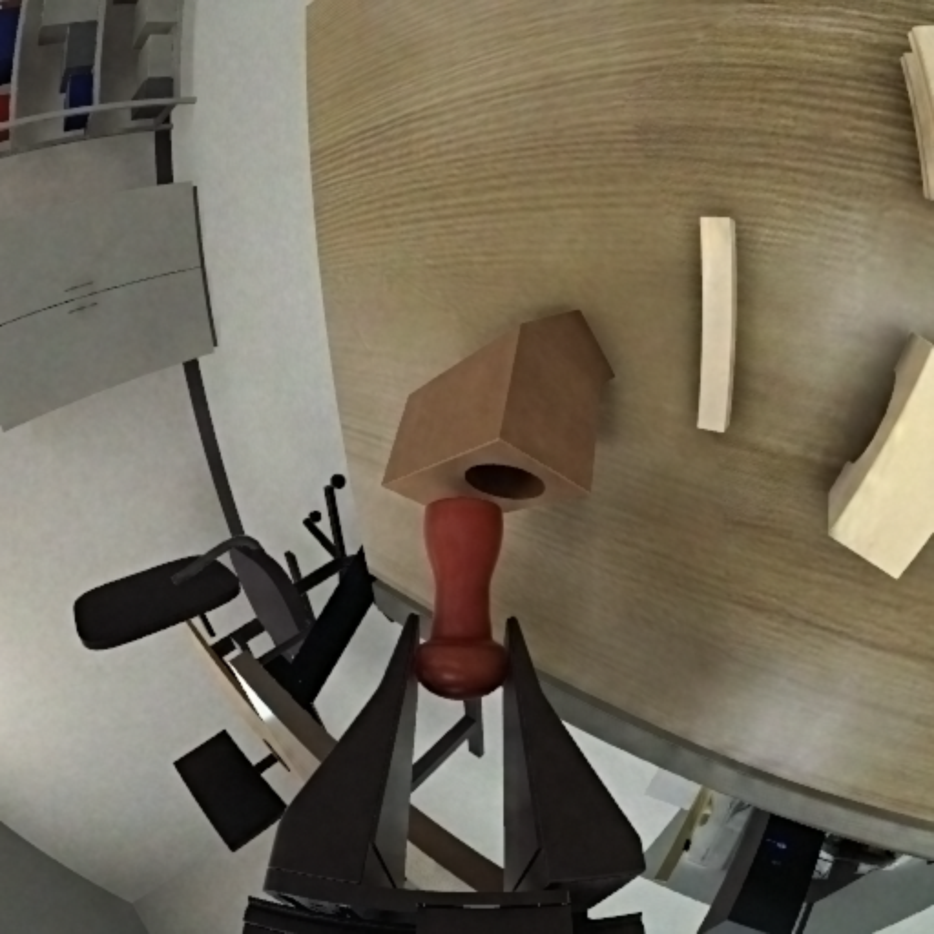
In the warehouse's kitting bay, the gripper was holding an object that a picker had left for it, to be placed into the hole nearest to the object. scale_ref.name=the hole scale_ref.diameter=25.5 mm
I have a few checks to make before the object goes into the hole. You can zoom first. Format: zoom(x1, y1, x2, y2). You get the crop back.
zoom(230, 350, 660, 780)
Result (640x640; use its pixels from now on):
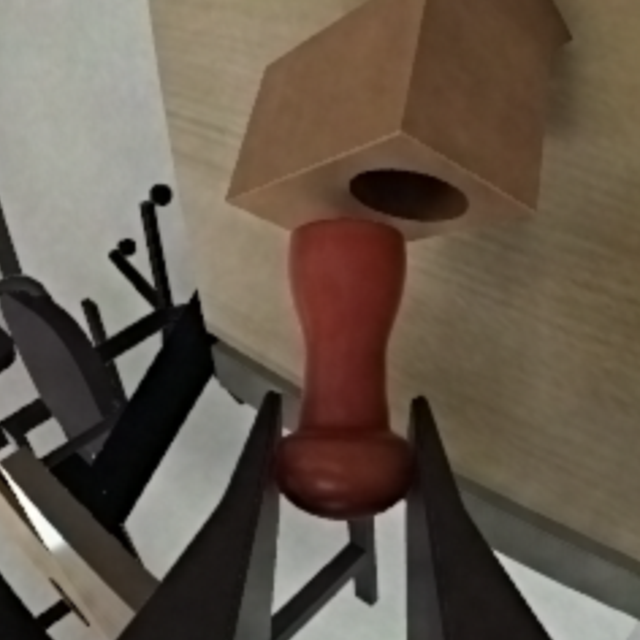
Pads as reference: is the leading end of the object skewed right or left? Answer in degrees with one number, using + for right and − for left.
-1
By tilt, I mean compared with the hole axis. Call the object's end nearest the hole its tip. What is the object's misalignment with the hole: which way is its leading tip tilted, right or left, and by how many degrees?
Left, 11 degrees
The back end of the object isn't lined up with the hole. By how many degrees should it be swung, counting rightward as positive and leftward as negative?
-11°
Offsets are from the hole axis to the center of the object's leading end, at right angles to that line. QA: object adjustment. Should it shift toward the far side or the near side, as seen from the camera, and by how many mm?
Near side, 3.1 mm
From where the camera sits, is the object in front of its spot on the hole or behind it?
behind
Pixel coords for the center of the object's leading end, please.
[347, 236]
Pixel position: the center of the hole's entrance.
[408, 197]
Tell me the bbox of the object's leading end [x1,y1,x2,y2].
[289, 216, 405, 253]
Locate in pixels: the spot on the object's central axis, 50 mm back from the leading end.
[343, 481]
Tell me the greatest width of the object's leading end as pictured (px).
116 px
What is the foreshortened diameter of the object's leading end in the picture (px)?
37 px
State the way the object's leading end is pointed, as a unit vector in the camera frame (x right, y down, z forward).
[0.01, -0.92, 0.40]
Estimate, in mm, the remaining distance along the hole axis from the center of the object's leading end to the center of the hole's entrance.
10.1 mm
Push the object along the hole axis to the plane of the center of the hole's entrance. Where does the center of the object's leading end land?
[356, 192]
